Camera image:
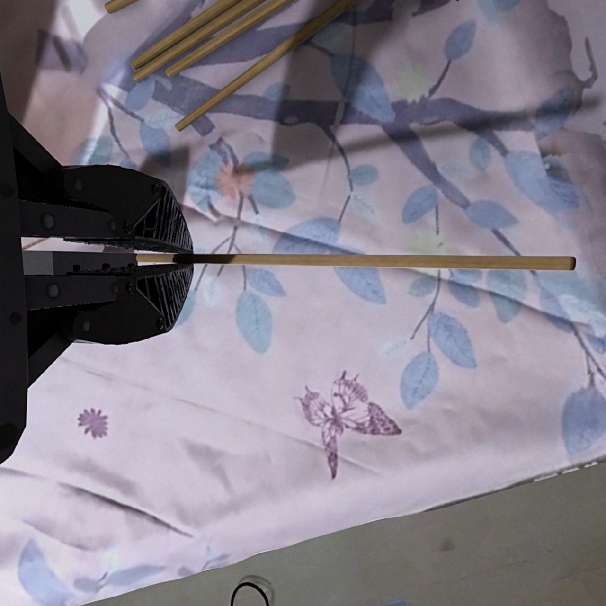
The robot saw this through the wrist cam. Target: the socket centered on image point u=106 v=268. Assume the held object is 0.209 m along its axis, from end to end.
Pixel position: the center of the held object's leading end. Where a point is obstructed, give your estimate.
(138, 258)
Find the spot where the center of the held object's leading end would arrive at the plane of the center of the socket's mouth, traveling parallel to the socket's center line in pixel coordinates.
(96, 257)
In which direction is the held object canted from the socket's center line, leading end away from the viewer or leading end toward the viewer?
Toward
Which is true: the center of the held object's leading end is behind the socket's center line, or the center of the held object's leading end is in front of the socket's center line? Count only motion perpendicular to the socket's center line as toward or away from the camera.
In front
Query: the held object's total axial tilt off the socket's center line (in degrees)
3°
